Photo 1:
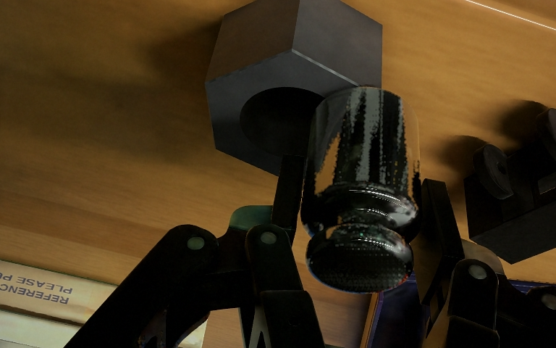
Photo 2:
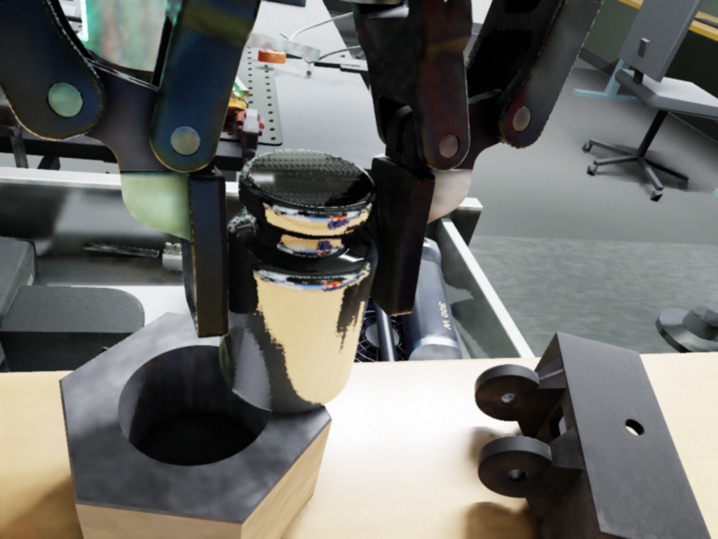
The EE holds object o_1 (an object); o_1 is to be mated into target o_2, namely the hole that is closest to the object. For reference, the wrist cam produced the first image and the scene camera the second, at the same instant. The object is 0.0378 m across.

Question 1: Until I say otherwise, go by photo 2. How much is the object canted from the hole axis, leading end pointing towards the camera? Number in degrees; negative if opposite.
1
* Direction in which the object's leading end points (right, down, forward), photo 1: [0.12, -0.77, 0.63]
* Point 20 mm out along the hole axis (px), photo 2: (199, 345)
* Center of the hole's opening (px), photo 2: (198, 398)
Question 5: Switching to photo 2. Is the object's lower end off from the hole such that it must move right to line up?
No
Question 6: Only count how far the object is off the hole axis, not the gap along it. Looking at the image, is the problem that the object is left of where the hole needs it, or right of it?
It's right of it.
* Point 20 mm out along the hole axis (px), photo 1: (285, 167)
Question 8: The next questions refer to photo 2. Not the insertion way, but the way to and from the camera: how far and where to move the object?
13.8 mm closer to the camera
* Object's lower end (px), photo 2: (286, 362)
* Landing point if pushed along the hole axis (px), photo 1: (364, 123)
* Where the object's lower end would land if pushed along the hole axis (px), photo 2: (286, 363)
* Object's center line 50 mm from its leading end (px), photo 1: (359, 242)
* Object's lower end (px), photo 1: (363, 124)
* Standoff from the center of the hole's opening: 0.6 mm
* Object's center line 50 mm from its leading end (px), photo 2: (306, 213)
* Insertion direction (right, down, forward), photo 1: [0.12, -0.78, 0.61]
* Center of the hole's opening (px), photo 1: (291, 125)
